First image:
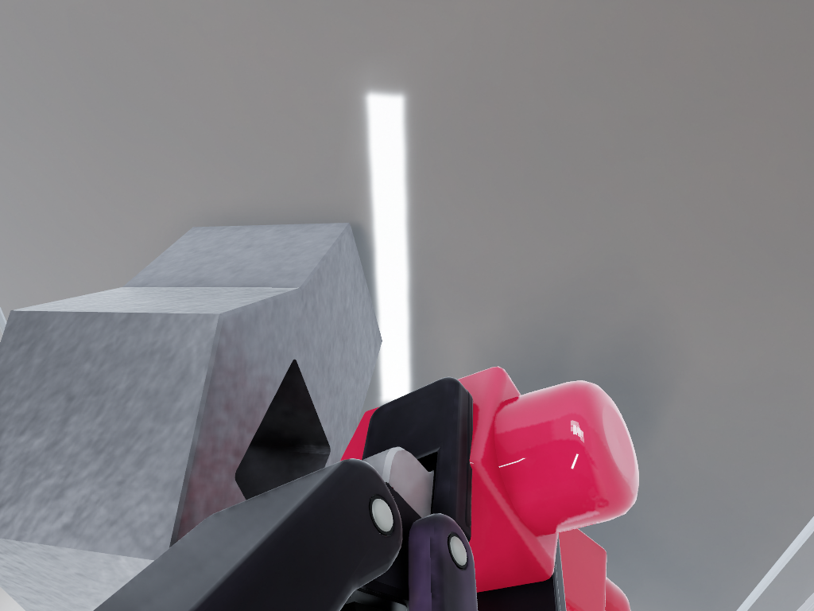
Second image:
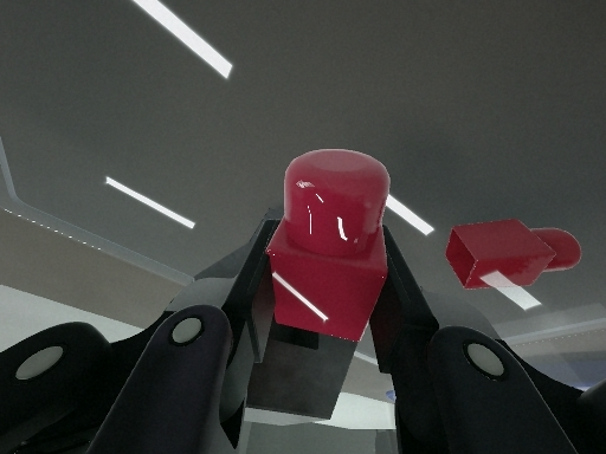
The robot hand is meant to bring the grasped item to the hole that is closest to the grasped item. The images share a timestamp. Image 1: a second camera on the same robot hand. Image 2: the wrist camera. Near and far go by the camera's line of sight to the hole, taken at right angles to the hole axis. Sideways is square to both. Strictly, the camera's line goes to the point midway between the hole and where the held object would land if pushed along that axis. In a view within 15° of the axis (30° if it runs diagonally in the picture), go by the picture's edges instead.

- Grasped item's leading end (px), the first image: (380,503)
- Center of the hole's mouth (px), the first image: (289,461)
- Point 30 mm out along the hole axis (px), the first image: (411,472)
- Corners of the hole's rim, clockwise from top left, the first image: (294,356), (331,450), (284,569), (233,476)
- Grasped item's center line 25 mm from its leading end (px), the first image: (474,479)
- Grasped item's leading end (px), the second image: (322,294)
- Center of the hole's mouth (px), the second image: (287,303)
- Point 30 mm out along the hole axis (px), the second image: (315,271)
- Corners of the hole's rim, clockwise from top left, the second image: (261,264), (319,282), (318,350), (243,332)
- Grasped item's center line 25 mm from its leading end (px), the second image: (327,252)
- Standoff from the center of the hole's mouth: 22.3 mm
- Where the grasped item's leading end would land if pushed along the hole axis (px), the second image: (301,315)
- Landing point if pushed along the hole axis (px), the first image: (292,494)
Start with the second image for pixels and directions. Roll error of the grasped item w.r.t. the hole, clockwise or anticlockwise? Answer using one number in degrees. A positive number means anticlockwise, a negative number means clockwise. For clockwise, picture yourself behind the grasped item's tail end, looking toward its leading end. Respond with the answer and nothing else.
-9.7
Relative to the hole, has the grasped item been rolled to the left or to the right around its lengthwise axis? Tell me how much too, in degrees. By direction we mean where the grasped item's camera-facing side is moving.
Left, 9.7 deg
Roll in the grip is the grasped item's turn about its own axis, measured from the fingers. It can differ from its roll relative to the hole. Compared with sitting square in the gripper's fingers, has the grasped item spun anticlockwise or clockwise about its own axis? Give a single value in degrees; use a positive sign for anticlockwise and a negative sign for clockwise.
-8.2
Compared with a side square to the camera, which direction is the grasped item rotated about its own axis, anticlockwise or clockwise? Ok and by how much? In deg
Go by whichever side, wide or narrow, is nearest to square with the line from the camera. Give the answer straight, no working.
Clockwise, 2.8 deg
